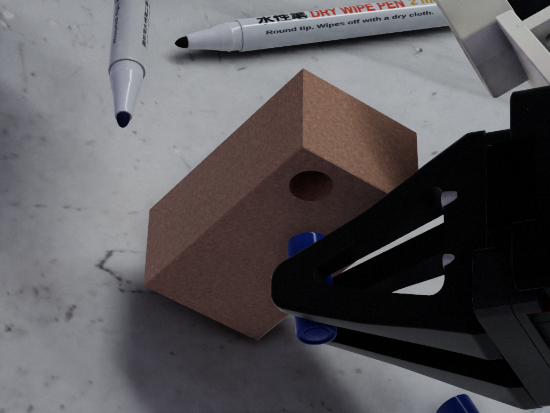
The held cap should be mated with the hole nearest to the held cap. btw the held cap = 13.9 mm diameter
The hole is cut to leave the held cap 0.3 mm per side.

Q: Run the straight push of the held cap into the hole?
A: No. Tilt the held cap's tail end 5 deg left and 9 deg toward the camera, pivoting on its leading end. Move the held cap 1.0 mm right and 10.5 mm toward the camera. Then push it straight in.
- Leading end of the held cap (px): [308, 243]
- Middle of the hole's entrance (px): [311, 186]
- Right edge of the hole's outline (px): [333, 186]
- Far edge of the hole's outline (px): [311, 201]
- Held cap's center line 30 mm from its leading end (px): [315, 324]
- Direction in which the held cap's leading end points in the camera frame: [-0.07, -0.84, 0.54]
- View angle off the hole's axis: 47 deg
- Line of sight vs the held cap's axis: 58 deg
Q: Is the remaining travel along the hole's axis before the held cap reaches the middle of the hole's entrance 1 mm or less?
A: No
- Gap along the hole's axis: 15.4 mm
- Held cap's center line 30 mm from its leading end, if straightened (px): [307, 316]
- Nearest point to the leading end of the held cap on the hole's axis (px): [311, 221]
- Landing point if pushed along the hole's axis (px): [308, 207]
